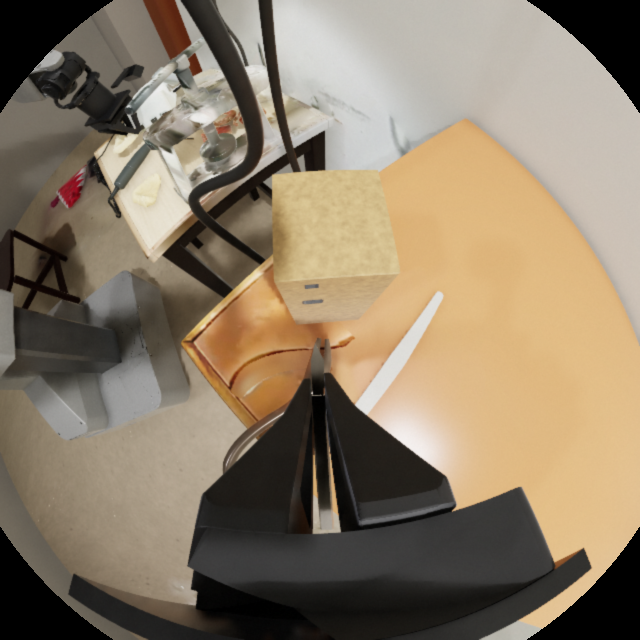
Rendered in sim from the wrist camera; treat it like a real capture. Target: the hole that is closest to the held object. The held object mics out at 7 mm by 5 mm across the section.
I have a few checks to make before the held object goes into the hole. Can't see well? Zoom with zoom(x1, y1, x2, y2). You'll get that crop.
zoom(250, 260, 390, 400)
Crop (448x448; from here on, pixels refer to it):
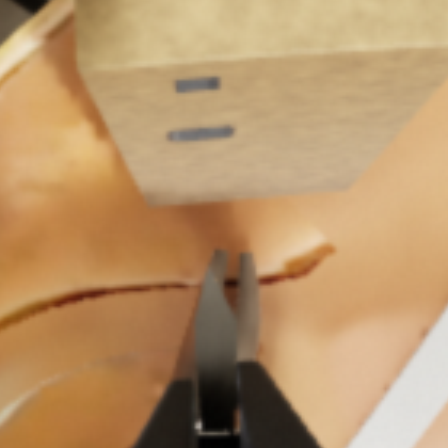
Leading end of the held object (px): (209, 265)
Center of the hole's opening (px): (201, 134)
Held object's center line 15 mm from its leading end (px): (215, 369)
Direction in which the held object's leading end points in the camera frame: [-0.06, -0.99, 0.14]
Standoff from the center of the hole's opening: 18 mm
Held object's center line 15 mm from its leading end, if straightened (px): (218, 369)
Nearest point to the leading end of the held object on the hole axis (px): (211, 261)
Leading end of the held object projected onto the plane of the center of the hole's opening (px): (199, 144)

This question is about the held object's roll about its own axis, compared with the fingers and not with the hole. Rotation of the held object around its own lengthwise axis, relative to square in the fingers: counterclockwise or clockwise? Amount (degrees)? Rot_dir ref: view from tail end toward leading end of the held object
Hard to tell from this view: probably between 20 degrees clockwise and 11 degrees counterclockwise. A closer look or another angle would help.

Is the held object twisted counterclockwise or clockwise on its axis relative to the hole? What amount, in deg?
Hard to tell from this view: probably between 10 degrees clockwise and 21 degrees counterclockwise. A closer look or another angle would help.

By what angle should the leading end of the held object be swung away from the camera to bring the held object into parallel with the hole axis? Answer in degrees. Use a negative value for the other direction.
2

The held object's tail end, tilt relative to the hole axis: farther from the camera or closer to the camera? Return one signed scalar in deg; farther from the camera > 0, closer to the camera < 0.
2

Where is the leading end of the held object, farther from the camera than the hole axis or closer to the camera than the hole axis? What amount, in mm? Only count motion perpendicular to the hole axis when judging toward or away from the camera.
6 mm farther

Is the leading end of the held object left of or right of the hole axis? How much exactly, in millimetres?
0 mm

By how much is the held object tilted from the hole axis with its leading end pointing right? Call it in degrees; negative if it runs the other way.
1
